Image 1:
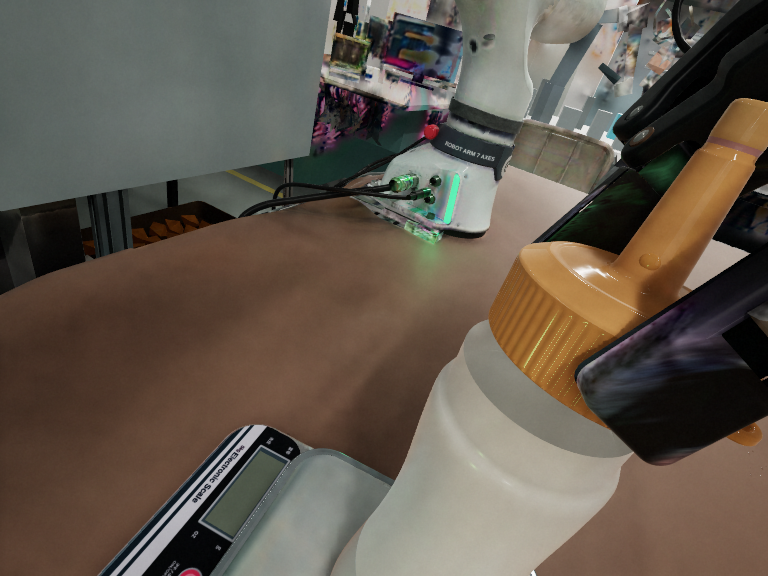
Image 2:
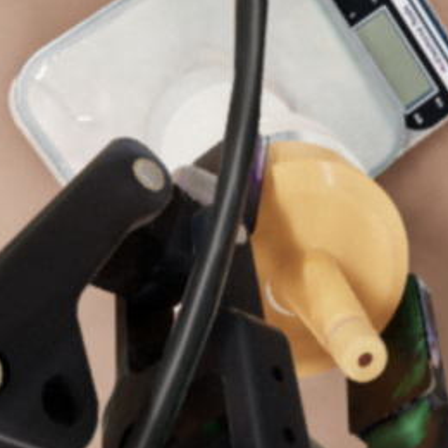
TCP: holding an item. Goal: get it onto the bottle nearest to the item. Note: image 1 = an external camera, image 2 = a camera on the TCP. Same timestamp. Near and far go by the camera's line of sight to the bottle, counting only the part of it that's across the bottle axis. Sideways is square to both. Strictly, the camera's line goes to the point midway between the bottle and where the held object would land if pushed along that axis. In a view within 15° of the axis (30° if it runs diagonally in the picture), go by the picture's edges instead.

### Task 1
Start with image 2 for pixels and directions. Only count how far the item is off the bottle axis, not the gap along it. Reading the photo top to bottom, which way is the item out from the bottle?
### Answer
Toward the bottom
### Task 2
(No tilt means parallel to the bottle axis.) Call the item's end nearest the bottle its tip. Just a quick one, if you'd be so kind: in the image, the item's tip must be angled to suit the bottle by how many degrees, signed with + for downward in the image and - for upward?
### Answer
+4°
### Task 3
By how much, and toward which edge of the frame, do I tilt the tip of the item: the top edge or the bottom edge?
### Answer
4° toward the bottom edge
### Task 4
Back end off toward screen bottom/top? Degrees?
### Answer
Toward screen bottom, 4°
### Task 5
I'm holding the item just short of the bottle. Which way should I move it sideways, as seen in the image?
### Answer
Right.
